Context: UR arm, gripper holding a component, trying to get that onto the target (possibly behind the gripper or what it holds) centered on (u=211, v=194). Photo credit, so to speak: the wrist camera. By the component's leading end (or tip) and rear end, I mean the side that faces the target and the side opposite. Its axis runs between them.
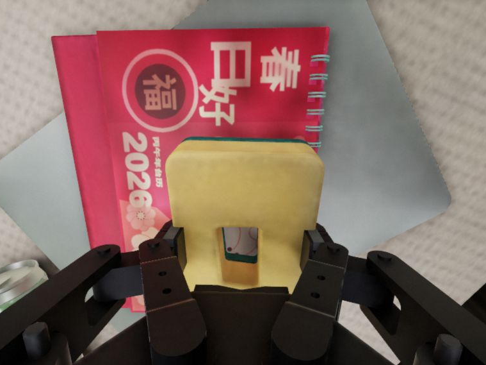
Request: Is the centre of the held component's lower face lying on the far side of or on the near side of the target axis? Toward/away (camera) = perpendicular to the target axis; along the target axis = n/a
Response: Far side
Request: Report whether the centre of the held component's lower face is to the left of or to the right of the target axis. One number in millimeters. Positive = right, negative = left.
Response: 25.8
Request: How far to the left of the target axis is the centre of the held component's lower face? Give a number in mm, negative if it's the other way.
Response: -25.8
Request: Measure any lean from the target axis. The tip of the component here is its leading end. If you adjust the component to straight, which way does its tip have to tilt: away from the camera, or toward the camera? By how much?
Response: Away from the camera, 7 degrees
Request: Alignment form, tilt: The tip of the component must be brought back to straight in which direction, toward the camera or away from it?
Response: The tip must be brought back 7° away from the camera.
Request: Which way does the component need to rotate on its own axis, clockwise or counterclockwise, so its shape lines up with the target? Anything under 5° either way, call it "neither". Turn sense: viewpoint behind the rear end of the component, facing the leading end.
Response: neither
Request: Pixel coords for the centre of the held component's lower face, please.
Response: (243, 226)
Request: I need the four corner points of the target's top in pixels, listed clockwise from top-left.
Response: (91, 26), (326, 26), (300, 318), (130, 312)
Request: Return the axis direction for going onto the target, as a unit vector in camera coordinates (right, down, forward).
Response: [0.04, -0.29, 0.96]
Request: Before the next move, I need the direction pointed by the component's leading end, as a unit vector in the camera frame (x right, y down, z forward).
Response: [0.02, -0.41, 0.91]
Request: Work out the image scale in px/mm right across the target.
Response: 1.4
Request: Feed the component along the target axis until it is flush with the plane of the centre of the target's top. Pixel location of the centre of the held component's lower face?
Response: (244, 208)
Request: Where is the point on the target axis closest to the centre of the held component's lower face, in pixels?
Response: (204, 210)
